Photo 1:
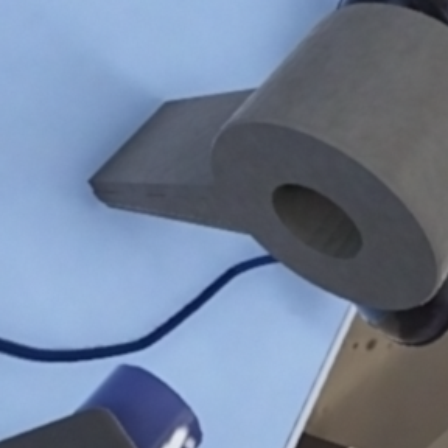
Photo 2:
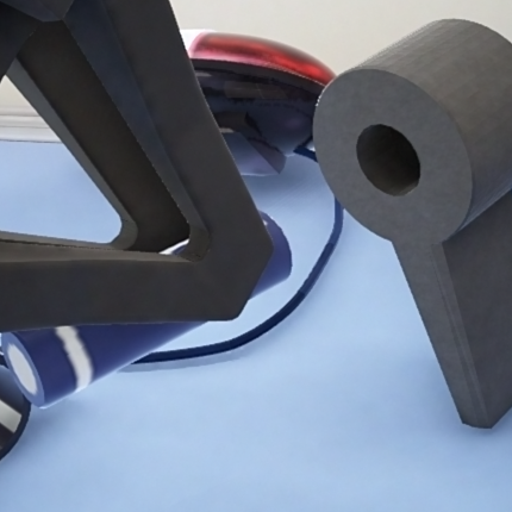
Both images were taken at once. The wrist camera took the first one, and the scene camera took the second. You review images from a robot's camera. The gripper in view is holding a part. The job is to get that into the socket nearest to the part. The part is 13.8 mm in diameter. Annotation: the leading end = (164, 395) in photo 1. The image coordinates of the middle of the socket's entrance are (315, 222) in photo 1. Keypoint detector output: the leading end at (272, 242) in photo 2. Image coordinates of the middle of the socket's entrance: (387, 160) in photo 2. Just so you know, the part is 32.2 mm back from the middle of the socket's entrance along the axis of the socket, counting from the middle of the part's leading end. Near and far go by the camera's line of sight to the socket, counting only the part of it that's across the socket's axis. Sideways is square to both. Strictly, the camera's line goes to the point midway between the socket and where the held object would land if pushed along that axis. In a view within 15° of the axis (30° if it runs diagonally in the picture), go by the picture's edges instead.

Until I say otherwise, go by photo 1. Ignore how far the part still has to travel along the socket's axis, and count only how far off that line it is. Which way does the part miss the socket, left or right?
left

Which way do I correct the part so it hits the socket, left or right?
right

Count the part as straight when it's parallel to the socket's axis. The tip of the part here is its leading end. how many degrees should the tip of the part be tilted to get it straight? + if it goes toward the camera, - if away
+8°

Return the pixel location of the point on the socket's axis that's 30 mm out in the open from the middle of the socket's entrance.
(189, 392)

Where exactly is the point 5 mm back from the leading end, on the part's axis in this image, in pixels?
(138, 427)

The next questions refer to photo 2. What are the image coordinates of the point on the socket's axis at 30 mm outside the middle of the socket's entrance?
(285, 231)

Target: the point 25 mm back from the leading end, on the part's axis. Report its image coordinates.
(156, 301)

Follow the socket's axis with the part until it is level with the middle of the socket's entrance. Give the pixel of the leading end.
(382, 166)

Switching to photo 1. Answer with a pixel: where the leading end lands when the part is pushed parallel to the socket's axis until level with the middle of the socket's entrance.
(304, 212)
